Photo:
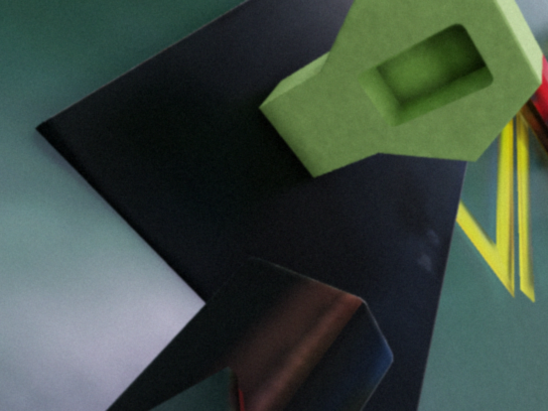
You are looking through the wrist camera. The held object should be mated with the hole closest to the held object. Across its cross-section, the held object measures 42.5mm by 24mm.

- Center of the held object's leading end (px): (320, 301)
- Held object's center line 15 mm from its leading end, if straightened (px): (299, 350)
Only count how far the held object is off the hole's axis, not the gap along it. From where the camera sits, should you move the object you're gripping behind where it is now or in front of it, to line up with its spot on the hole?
In front
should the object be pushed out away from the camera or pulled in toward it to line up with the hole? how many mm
pulled in toward the camera, 21.2 mm
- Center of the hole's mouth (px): (422, 79)
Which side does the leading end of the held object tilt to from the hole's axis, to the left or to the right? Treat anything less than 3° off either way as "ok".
Right
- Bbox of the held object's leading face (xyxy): [251, 251, 398, 357]
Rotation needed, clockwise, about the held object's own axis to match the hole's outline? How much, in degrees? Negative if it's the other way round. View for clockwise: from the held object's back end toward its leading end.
-16
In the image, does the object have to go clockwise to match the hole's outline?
No.
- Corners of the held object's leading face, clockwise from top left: (251, 251), (367, 296), (398, 357), (285, 305)
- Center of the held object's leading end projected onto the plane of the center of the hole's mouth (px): (395, 121)
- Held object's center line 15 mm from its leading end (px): (283, 347)
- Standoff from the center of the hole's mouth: 89.2 mm
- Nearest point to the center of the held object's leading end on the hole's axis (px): (353, 256)
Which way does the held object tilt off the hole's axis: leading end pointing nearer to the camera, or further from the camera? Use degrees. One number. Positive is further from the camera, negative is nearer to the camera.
-15
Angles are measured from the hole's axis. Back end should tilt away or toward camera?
toward
